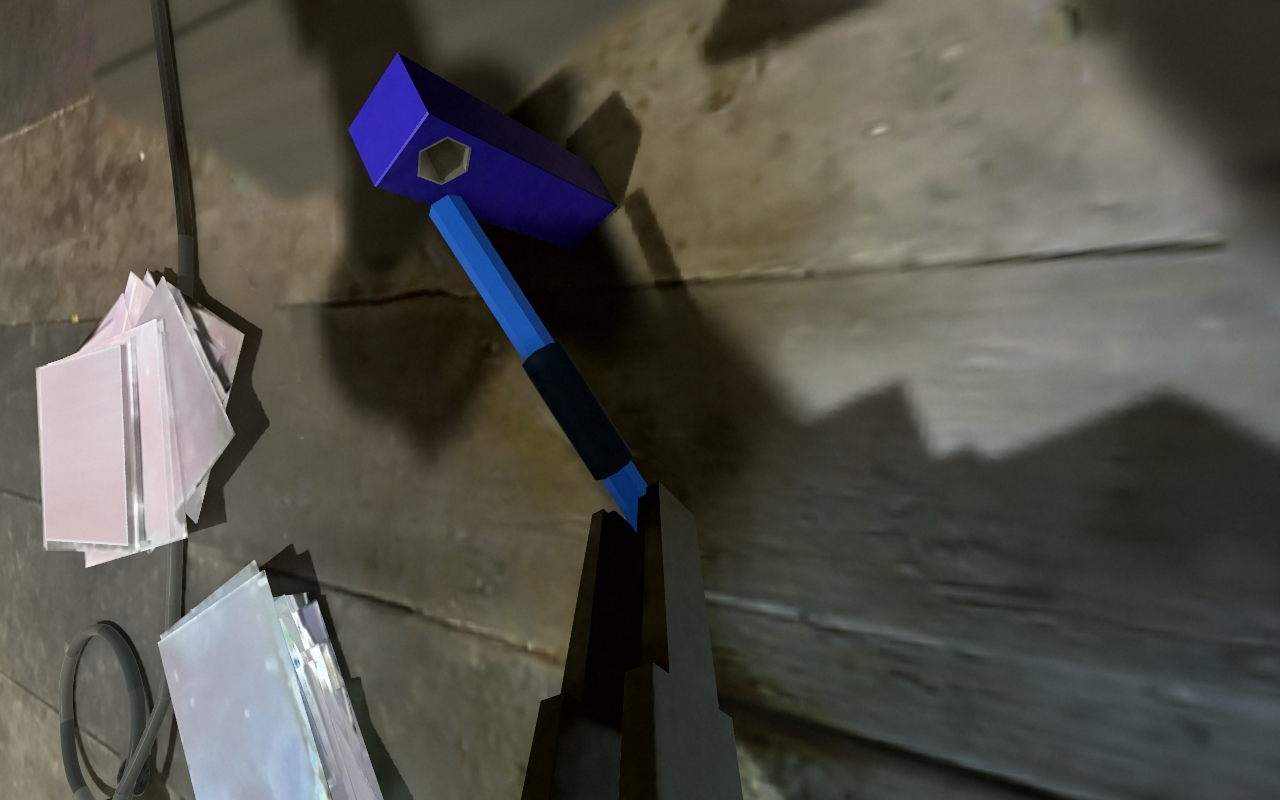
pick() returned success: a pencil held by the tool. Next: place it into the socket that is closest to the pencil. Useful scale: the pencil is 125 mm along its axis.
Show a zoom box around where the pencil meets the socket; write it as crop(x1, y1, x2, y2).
crop(310, 70, 560, 320)
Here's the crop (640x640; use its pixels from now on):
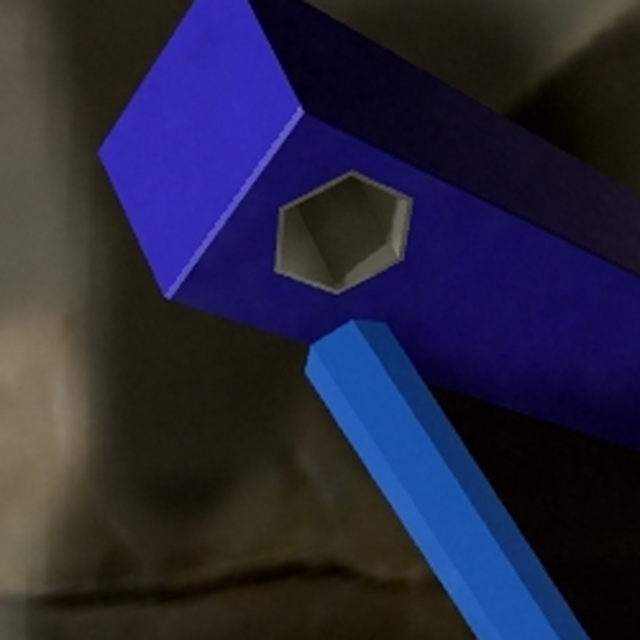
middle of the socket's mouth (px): (344, 235)
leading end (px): (345, 347)
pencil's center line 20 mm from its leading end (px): (455, 517)
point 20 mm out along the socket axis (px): (419, 385)
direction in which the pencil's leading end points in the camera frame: [-0.54, -0.84, -0.04]
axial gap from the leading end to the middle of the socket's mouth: 1.4 cm
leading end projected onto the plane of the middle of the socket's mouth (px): (293, 241)

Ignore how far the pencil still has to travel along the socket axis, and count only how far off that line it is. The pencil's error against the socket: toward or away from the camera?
Toward

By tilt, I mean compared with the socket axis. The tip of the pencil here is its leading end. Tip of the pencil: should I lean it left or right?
Right.

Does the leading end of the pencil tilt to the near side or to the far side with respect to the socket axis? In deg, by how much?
near side, 15°

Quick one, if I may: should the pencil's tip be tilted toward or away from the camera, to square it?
Away
